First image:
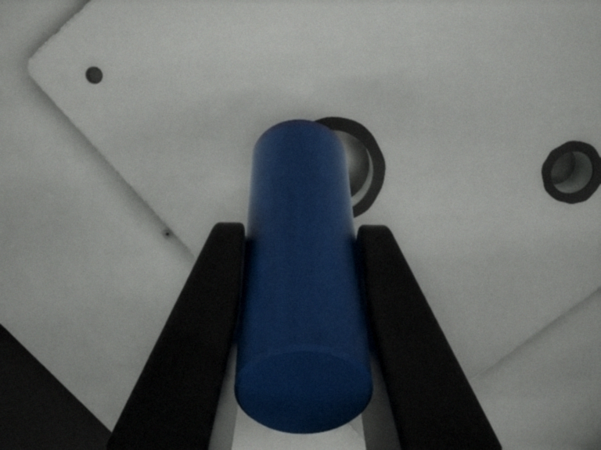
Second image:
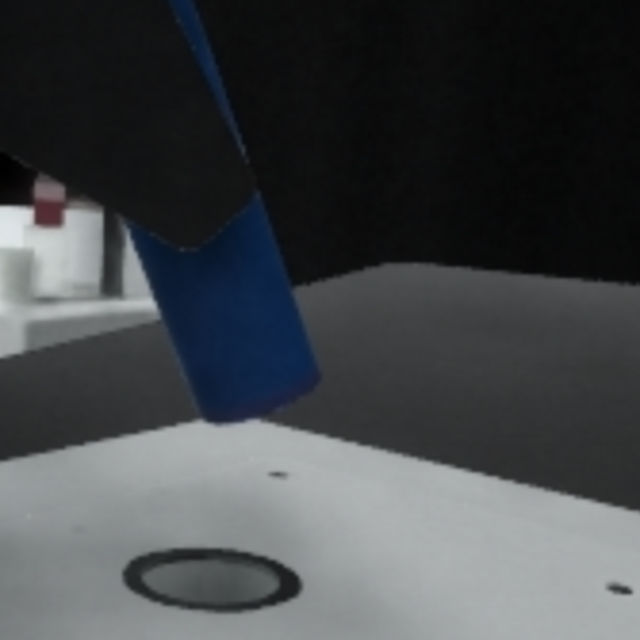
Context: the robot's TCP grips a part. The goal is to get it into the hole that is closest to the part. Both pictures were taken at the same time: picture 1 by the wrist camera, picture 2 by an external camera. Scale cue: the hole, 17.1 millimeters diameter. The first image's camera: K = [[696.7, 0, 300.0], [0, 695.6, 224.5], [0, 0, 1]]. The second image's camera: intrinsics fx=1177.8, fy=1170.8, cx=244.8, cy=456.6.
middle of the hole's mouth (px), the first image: (331, 172)
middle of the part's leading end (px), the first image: (299, 159)
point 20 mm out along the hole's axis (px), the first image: (337, 192)
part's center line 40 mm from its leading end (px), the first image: (301, 330)
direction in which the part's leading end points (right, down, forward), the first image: [-0.01, -0.62, 0.79]
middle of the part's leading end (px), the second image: (261, 399)
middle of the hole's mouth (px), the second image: (210, 577)
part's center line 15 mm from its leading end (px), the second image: (221, 287)
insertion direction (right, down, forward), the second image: [-0.07, 0.96, 0.26]
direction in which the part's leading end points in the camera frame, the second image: [0.32, 0.89, 0.32]
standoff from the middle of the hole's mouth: 21.3 mm
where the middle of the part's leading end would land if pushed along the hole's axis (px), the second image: (249, 558)
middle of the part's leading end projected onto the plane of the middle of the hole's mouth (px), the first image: (298, 141)
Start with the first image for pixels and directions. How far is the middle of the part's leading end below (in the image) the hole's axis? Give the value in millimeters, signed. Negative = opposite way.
-6.2
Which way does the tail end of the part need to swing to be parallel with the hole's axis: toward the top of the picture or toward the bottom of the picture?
up
